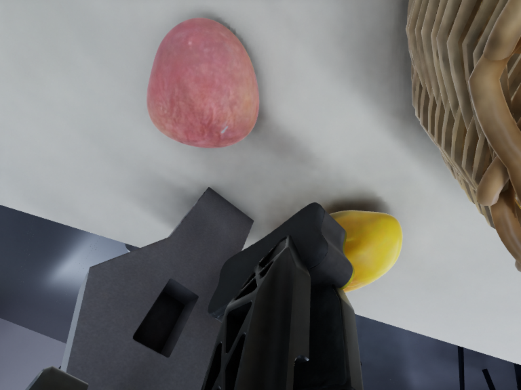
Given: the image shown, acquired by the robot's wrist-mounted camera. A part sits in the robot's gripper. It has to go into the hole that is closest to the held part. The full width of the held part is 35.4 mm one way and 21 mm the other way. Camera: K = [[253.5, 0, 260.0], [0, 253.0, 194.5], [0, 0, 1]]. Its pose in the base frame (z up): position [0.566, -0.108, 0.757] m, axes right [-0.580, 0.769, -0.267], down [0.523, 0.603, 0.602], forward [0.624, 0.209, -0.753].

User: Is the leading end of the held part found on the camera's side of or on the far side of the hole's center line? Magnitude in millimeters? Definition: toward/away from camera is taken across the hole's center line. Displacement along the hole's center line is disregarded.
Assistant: far side, 18.2 mm

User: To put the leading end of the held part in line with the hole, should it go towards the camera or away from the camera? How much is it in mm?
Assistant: towards, 18.2 mm

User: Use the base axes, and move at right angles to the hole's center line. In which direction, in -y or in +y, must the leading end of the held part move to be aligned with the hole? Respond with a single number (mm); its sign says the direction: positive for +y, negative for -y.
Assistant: -16.4

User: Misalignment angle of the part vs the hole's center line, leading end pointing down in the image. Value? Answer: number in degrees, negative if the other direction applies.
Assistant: 0

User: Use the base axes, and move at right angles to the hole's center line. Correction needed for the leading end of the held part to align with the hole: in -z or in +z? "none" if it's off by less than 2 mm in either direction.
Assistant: +z

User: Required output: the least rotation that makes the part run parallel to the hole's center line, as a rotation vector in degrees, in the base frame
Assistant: [0, 9, 6]

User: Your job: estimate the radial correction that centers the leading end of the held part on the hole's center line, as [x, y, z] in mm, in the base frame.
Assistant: [0.0, -16.4, 10.9]

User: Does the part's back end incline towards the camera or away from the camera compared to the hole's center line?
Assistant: away

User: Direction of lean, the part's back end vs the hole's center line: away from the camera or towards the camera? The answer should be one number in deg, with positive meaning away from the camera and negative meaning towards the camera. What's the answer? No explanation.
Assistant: 11

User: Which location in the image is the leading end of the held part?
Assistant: (227, 296)

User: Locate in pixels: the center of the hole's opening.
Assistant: (169, 314)

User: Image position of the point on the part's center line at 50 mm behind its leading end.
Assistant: (298, 255)

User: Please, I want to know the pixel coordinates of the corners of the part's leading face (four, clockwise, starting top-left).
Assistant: (221, 264), (246, 283), (235, 332), (204, 312)

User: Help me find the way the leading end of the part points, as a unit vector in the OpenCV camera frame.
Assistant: [-0.69, 0.55, 0.47]

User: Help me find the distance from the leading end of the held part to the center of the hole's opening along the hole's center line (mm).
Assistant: 33.1 mm

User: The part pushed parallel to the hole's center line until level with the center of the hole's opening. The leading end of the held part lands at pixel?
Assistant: (201, 311)

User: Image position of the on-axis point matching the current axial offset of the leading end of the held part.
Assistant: (193, 299)

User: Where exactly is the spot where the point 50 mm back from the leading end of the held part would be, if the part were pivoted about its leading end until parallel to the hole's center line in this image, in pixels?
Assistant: (288, 263)
